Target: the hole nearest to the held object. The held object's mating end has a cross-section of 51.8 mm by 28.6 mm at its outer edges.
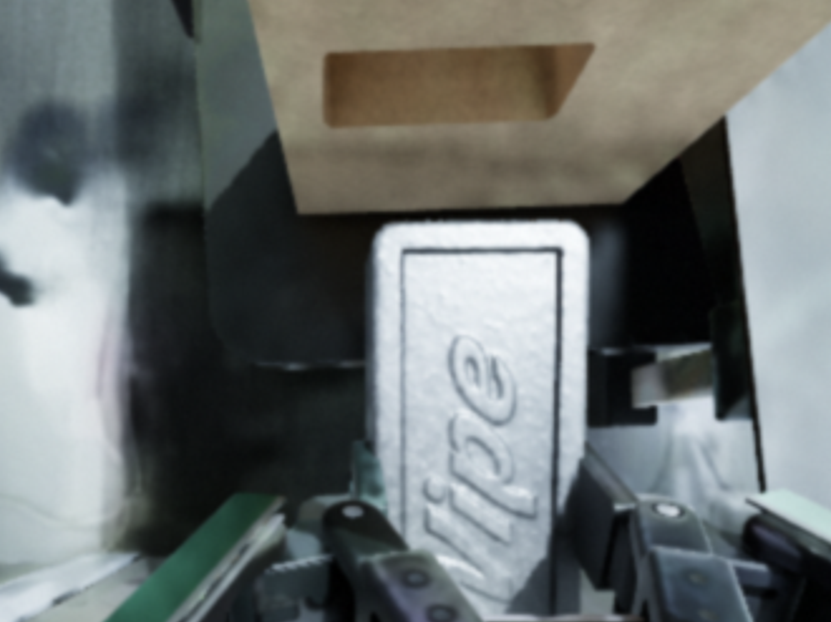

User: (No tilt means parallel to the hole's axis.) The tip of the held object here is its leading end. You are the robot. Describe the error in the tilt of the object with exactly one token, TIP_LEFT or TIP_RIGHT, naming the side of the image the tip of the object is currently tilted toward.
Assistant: TIP_RIGHT
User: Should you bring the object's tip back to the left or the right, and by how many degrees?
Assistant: The left, 2°
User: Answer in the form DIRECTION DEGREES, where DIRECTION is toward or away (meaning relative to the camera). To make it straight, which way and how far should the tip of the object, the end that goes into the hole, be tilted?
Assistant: away 2
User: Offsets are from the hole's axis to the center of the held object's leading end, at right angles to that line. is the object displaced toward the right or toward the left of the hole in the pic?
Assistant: toward the right
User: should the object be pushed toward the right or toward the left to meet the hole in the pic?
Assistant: toward the left
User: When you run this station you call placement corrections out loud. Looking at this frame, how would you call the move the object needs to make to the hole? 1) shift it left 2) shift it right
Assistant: 1
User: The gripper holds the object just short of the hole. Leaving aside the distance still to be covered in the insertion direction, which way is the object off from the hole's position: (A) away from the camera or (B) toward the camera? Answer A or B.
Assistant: A
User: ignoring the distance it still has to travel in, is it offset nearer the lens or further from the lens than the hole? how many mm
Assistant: further from the lens, 28 mm
